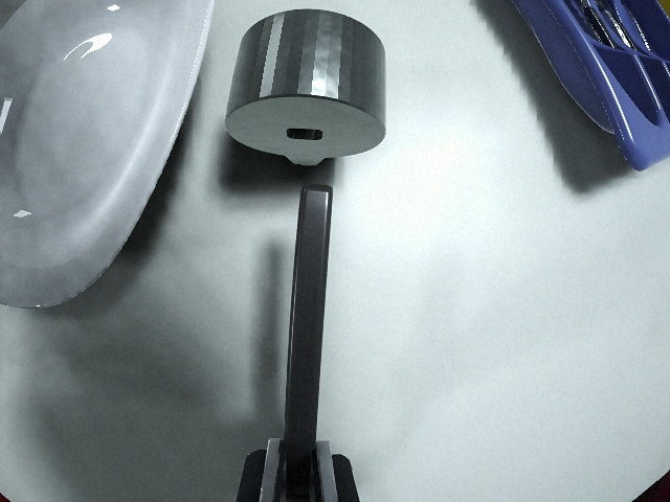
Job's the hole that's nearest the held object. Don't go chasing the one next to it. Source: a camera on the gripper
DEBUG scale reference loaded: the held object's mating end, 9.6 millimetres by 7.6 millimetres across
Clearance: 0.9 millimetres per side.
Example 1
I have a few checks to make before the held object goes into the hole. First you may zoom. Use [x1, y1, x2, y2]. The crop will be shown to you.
[190, 70, 480, 360]
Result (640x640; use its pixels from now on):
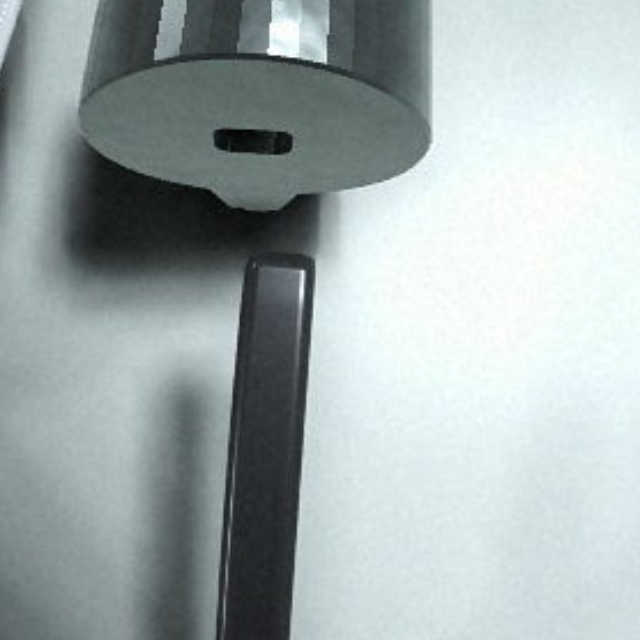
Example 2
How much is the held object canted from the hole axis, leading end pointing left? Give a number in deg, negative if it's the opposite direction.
-1.4
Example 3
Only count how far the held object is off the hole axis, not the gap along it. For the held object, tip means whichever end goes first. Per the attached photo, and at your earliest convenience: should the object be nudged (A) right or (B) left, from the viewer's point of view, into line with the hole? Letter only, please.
B
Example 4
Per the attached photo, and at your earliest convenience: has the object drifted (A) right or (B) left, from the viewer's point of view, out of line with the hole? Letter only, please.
A
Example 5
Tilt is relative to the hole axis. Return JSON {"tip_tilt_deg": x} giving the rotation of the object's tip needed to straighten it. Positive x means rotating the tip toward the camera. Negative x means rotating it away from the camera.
{"tip_tilt_deg": -5.3}
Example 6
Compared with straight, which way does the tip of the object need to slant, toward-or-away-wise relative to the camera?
Away from the camera
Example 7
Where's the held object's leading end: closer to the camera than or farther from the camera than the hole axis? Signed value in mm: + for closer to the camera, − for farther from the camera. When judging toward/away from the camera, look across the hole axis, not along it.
8
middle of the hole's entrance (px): (253, 142)
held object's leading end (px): (281, 252)
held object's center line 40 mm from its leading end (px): (257, 557)
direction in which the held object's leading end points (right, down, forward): [0.09, -0.99, -0.09]
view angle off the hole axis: 68.3°
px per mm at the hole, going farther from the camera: 2.5
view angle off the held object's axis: 82.7°
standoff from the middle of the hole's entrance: 18 mm
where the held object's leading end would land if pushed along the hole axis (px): (290, 122)
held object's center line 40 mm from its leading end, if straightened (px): (265, 566)
